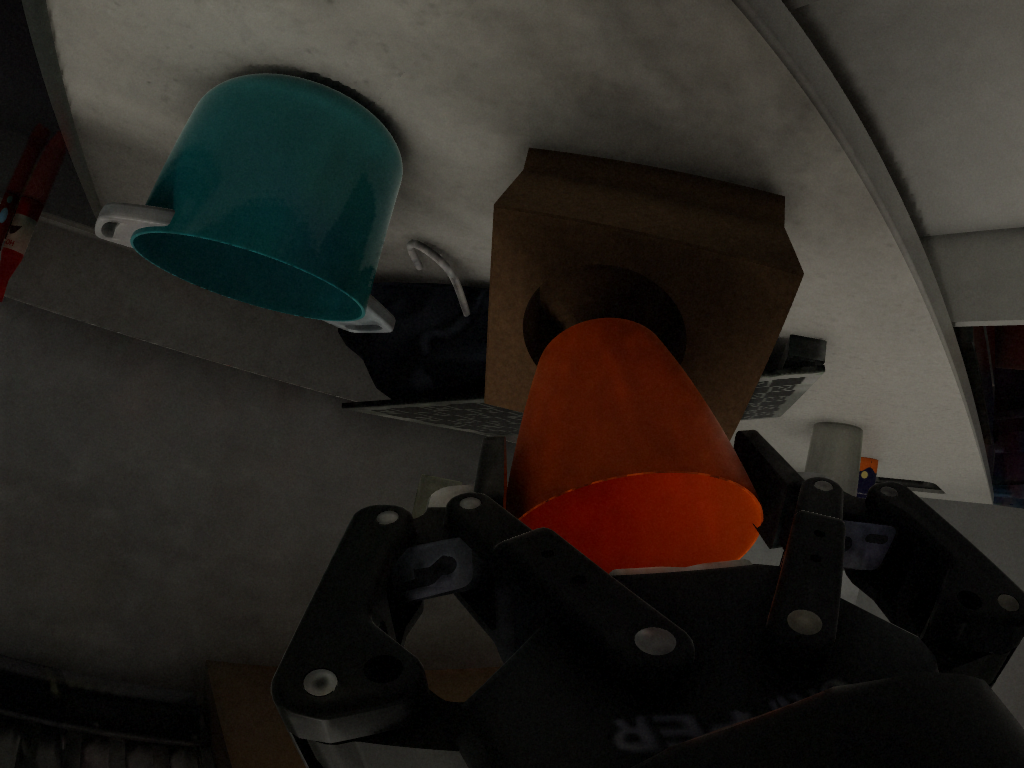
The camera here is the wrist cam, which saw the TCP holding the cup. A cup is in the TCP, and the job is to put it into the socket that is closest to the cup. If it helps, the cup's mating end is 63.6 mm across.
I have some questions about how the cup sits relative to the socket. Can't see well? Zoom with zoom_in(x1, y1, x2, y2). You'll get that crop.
zoom_in(350, 90, 880, 620)
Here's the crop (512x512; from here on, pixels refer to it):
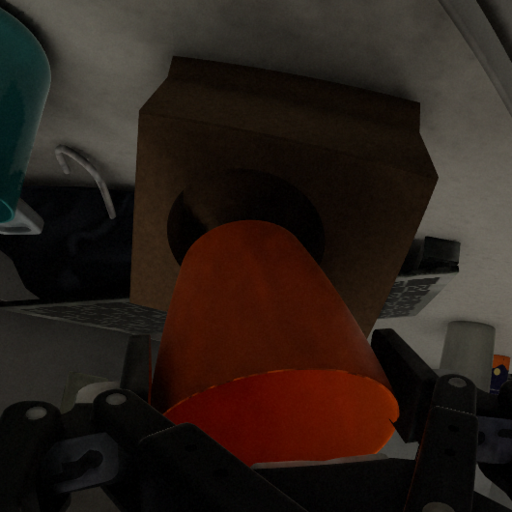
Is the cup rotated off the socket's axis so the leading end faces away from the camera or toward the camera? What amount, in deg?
1° toward
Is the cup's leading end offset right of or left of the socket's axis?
Right
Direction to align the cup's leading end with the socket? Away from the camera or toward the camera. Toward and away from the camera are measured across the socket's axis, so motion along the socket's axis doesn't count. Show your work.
Leading end at (243, 269), socket at (244, 240)
Gap along the axis ≈ 7.0 mm
Pushed straight in, it lands at (246, 259)
Its miss has a component of 17.9 px away from the camera
Scale that way ≈ 1.99 px/mm
Offset = 17.9 / 1.99 = 9.0 mm
So: Toward
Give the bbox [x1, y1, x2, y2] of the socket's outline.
[166, 168, 325, 301]
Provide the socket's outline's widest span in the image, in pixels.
160
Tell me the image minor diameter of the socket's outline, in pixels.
130
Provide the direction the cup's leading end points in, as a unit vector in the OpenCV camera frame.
[0.00, -0.68, 0.73]
